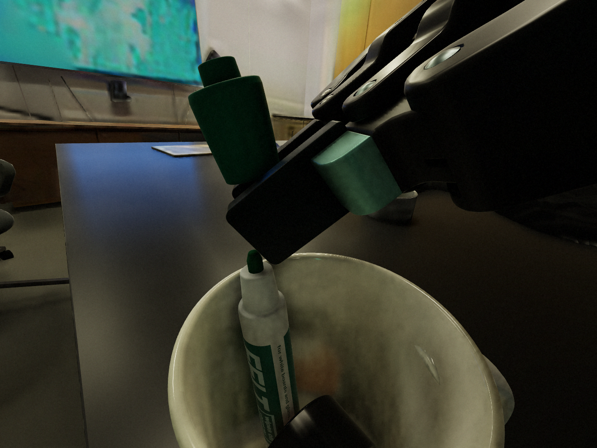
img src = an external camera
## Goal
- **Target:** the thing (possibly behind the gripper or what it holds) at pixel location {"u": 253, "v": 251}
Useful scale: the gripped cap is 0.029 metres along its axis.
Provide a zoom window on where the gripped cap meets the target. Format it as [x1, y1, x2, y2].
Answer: [120, 70, 410, 360]
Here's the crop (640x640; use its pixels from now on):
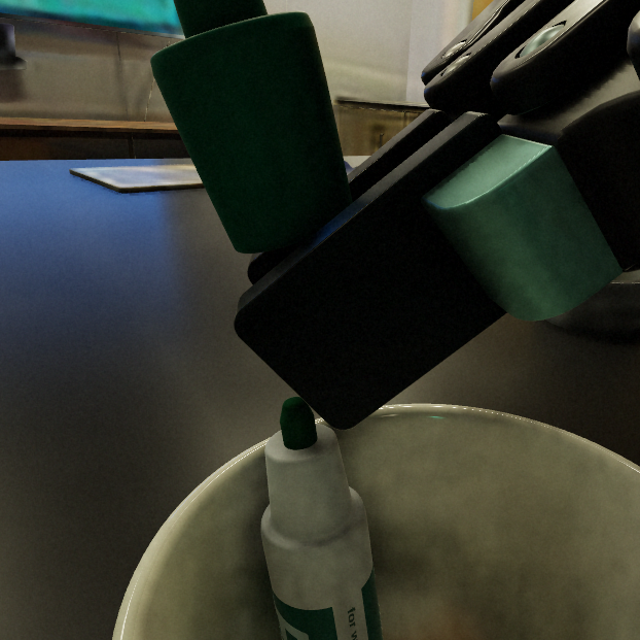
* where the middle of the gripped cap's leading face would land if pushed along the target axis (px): (297, 394)
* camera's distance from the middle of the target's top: 8.2 cm
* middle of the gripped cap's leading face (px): (296, 229)
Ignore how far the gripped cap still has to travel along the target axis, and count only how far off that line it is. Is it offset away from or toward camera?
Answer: Away
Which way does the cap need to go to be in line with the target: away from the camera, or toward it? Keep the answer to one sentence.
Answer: It needs to go toward the camera.
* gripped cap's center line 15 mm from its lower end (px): (253, 112)
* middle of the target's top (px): (295, 400)
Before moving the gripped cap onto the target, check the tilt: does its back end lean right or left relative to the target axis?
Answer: left
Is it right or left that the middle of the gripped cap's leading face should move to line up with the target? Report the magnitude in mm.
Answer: 0.3 mm left
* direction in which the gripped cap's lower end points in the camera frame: [0.27, 0.86, 0.44]
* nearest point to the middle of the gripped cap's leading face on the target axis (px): (294, 232)
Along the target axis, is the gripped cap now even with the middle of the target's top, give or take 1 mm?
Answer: no
